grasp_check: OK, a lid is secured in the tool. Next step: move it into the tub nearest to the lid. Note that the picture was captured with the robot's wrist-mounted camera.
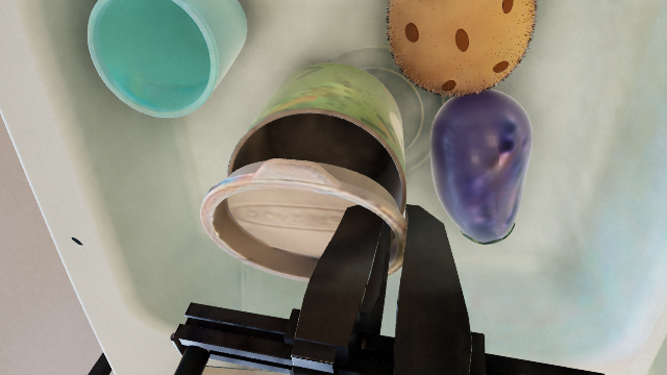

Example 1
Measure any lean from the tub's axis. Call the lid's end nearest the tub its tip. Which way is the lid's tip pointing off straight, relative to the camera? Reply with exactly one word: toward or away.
toward

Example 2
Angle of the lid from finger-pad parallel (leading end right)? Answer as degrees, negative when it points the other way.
-3
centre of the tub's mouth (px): [315, 194]
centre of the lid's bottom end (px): [310, 213]
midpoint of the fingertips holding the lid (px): [398, 229]
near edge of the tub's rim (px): [338, 116]
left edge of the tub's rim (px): [232, 169]
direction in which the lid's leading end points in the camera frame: [0.15, -0.81, 0.57]
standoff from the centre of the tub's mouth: 13.6 mm
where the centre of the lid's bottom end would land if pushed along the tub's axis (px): [316, 191]
